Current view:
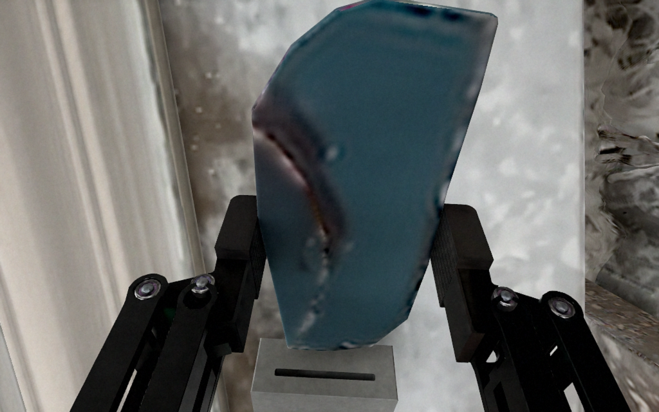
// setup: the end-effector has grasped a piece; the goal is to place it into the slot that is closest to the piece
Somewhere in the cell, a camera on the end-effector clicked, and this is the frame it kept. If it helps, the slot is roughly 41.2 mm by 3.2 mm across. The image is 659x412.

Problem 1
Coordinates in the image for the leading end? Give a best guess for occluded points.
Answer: (340, 348)
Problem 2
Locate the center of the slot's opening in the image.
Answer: (325, 374)
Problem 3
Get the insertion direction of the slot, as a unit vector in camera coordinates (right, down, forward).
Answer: [-0.06, 0.76, 0.65]
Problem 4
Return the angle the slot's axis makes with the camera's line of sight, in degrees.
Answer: 26°
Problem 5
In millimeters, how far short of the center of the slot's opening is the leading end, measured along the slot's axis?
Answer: 29.7 mm
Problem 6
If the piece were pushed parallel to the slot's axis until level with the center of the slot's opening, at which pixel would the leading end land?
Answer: (334, 387)
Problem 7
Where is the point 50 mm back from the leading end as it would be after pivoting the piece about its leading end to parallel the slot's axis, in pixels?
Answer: (355, 250)
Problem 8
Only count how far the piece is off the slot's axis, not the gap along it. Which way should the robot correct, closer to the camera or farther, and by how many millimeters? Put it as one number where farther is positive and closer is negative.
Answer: +4.4 mm
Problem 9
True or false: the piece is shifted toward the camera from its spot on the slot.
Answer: True
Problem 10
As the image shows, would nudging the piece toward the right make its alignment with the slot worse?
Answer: Yes
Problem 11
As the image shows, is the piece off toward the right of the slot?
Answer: Yes
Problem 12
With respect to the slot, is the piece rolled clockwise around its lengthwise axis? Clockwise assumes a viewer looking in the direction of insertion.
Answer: No
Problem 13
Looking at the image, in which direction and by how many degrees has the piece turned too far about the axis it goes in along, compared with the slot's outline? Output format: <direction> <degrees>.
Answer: counterclockwise 7
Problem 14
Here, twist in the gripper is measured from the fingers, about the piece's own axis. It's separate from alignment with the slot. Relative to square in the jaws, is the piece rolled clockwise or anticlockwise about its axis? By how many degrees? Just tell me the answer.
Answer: Anticlockwise, 7°
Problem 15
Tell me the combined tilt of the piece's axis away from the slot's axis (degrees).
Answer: 0°
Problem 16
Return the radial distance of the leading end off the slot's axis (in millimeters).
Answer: 6.2 mm
